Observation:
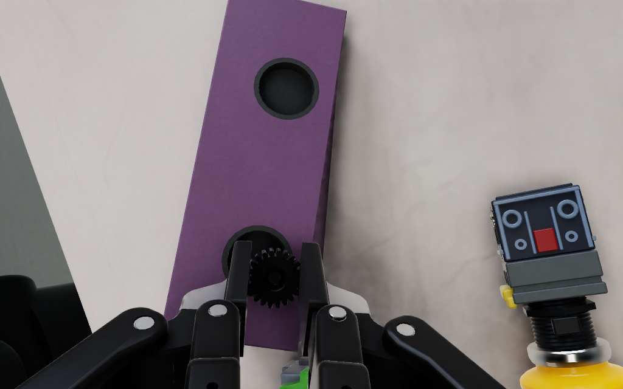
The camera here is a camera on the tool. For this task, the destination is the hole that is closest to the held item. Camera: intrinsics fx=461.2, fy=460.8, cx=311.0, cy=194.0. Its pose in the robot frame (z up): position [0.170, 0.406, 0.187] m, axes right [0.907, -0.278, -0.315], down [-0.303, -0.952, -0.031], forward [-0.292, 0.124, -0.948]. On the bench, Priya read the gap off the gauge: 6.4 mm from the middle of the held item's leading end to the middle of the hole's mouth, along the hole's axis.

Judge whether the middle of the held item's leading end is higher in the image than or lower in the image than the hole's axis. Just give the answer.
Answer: Lower

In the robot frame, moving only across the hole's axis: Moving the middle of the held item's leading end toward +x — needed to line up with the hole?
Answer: No

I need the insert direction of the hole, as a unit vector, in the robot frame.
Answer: [-0.48, 0.00, -0.88]

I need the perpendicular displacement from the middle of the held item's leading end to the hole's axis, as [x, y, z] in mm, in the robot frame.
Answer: [-3.6, 7.4, 2.0]

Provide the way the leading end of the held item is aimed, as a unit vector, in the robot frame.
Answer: [-0.41, 0.10, -0.91]

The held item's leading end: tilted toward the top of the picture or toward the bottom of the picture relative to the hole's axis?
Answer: Up

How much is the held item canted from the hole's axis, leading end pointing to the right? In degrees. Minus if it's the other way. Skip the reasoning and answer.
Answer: 3
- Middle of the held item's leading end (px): (273, 275)
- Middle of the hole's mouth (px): (257, 260)
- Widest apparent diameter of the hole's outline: 61 px
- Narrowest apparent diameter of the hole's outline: 60 px
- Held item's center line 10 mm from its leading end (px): (274, 278)
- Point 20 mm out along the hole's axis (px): (260, 258)
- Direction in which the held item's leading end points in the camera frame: [-0.11, 0.06, 0.99]
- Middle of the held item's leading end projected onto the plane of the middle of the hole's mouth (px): (272, 275)
